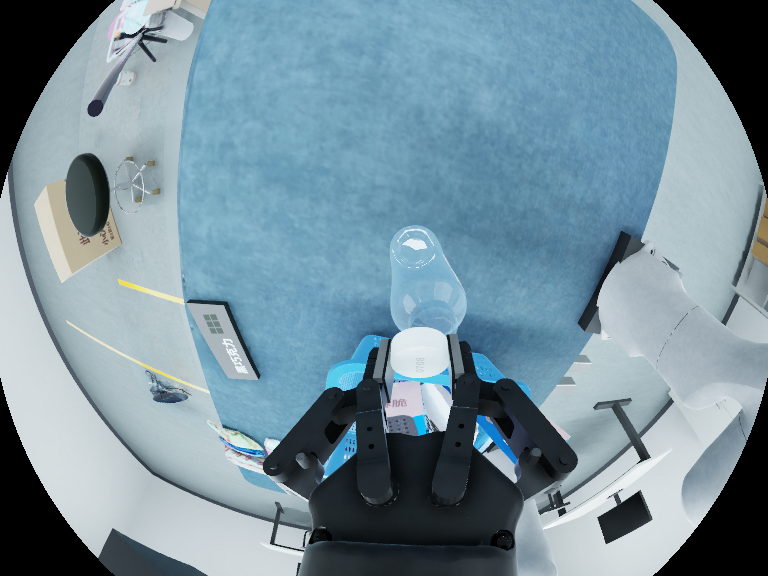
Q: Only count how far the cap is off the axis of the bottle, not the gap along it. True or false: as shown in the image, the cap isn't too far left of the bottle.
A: False

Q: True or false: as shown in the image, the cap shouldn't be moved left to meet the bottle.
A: True

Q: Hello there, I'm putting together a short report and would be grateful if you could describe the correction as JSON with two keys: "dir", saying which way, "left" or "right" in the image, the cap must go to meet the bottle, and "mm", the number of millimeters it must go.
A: {"dir": "right", "mm": 11}

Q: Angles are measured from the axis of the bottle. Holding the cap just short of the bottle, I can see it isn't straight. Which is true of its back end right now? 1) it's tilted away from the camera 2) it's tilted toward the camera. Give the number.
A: 1

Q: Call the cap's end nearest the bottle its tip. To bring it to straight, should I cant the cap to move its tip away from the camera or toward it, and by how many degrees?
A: Tip away from the camera, 14.7°

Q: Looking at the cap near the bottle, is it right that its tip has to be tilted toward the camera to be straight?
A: No

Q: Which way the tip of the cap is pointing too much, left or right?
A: It points too much to the right.

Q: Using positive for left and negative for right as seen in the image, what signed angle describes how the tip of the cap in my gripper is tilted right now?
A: -6.1°
